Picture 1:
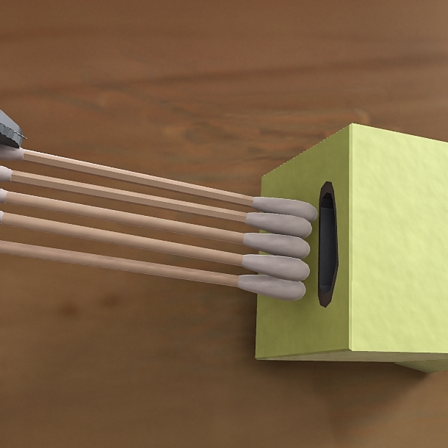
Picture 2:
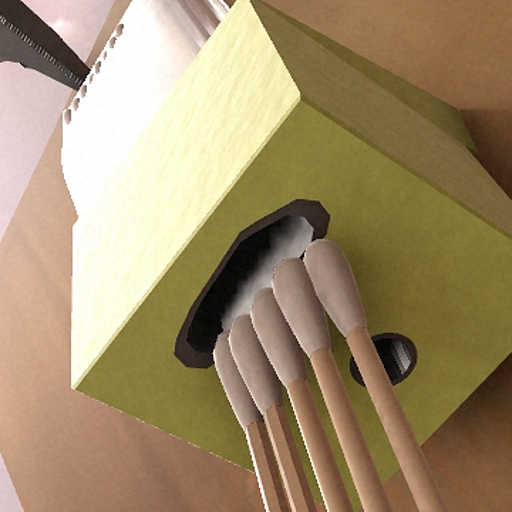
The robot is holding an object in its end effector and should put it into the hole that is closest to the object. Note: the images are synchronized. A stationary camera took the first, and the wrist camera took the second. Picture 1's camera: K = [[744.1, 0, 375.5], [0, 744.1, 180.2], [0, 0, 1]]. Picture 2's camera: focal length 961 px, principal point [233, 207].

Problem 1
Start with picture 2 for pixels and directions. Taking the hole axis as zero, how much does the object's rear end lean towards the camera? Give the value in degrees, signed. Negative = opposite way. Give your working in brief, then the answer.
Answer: If it were straight, the object would be seen about 34° from end-on
It's seen about 46° from end-on
Its rear end leans 46 - 34 = 12° further from the camera, so its leading end points nearer to the camera
Answer: -12
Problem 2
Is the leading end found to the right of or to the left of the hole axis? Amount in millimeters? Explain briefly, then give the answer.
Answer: Leading end at [266, 288], hole at [242, 283]
Gap along the axis ≈ 2.8 mm
Pushed straight in, it lands at [261, 275]
Its miss has a component of 20.6 px to the right
Scale that way ≈ 8.76 px/mm
Offset = 20.6 / 8.76 = 2.4 mm
Answer: right, 2.4 mm
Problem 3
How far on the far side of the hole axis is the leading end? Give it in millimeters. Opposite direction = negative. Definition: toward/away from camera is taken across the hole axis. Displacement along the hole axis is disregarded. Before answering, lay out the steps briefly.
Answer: Picture 2: leading end at [266, 288], hole at [242, 283]
Picture 1: leading end at [312, 251], hole at [328, 242]
Let g be the gap along the axis, d the offset away from picture 2's camera, and s the offset to the right in picture 2
s ≈ 2.4 mm
In picture 2 it looks 1.3 mm out along the axis: 0.56 g + 0.83 d - 0.02 s = 1.3
In picture 1 it looks 2.8 mm out along the axis: 0.89 g + 0.42 d + 0.21 s = 2.8
Solving: g = 2.7 mm, d = -0.2 mm
Answer: -0.2
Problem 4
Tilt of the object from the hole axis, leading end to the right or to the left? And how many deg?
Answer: left, 1 degree
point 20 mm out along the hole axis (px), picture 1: [234, 231]
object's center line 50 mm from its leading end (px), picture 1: [46, 203]
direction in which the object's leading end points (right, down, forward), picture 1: [0.92, 0.20, 0.33]
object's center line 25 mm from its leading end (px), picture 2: [330, 475]
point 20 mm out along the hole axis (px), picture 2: [273, 395]
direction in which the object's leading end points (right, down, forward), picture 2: [-0.21, -0.62, 0.75]
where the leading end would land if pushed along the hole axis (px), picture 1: [325, 252]
